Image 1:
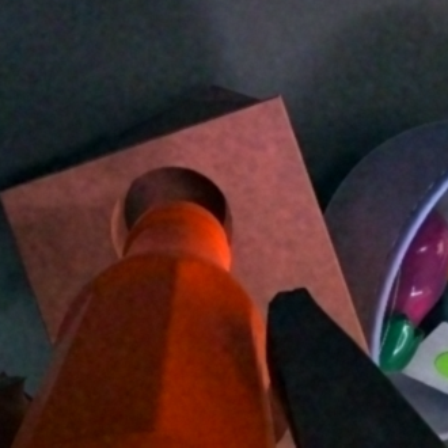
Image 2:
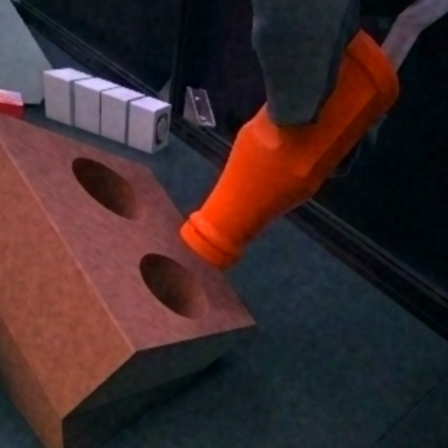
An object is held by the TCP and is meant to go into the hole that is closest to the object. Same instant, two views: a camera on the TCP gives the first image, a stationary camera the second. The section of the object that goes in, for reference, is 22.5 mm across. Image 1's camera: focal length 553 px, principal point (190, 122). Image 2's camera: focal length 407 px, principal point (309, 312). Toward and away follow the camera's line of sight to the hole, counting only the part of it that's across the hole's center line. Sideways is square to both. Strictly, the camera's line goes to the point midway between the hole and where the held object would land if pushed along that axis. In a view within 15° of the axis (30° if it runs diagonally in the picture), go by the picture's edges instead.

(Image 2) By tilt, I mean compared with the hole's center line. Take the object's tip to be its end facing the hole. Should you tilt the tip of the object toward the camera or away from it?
away

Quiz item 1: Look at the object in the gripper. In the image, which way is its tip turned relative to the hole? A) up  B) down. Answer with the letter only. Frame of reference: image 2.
B

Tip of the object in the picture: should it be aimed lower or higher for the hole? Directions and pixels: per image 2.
higher

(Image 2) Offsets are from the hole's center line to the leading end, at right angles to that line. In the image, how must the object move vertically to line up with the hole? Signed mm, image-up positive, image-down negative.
-1.8 mm

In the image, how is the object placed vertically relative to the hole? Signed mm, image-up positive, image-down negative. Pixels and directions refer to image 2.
+1.8 mm

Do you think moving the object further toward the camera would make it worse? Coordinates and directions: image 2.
Yes

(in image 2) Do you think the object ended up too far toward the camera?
Yes
